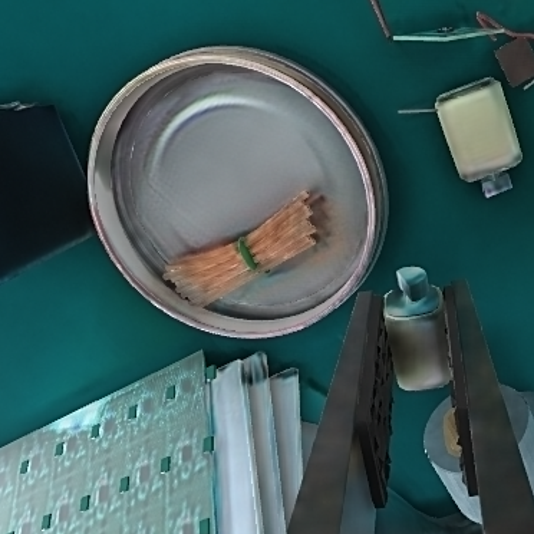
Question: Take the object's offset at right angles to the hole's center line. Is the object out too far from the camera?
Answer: Yes
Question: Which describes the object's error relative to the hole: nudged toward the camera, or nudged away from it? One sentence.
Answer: It's nudged away from the camera.
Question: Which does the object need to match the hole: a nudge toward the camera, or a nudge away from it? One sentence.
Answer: It needs a nudge toward the camera.
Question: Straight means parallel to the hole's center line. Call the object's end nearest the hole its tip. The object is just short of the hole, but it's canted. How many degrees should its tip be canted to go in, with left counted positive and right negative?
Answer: -14°
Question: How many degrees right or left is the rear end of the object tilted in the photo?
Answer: 14° right.
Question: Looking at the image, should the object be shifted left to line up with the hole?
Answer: No
